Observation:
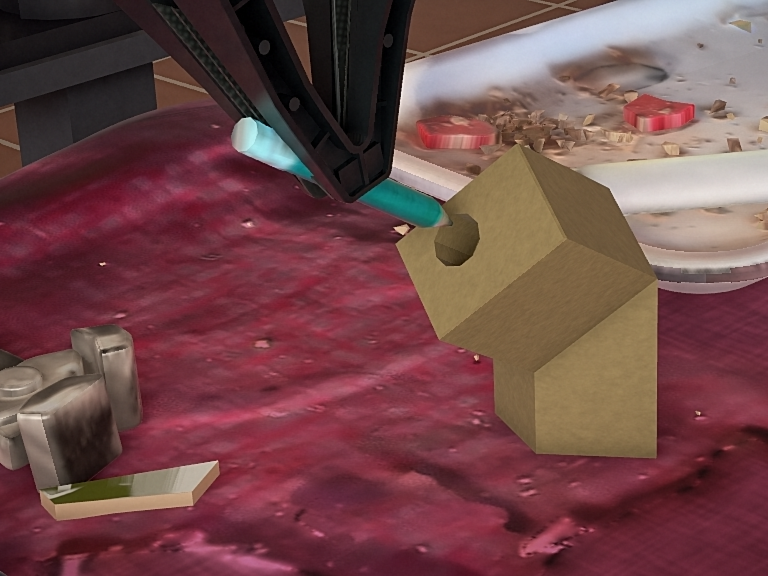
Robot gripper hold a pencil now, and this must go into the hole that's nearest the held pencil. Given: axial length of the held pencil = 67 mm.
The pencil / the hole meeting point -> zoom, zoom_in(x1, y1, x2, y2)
zoom_in(370, 150, 510, 290)
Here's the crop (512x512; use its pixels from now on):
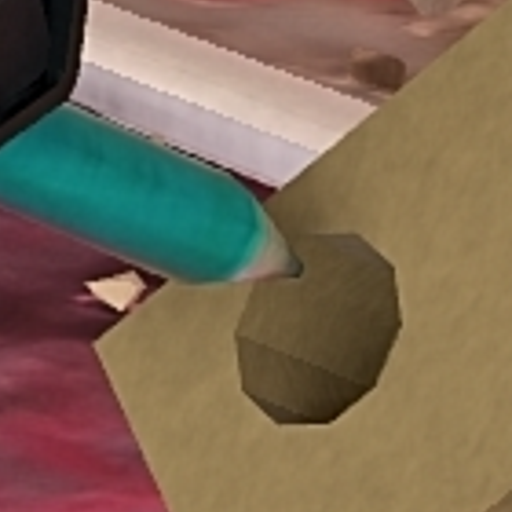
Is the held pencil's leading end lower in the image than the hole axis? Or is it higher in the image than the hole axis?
higher
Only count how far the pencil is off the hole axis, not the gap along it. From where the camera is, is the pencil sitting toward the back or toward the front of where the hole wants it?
back
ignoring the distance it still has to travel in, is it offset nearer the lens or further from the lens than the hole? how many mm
further from the lens, 3 mm
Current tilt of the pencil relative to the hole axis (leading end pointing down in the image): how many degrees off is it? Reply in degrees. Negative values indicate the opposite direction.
0.3
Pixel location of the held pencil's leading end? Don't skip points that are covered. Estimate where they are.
(298, 270)
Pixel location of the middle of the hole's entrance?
(317, 328)
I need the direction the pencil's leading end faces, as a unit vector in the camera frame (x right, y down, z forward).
[0.63, 0.24, 0.74]
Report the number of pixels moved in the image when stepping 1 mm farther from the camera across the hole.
12.9
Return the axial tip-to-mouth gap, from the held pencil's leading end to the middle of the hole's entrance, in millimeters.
1 mm
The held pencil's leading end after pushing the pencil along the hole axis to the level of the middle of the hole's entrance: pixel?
(305, 273)
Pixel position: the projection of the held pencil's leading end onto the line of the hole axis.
(310, 325)
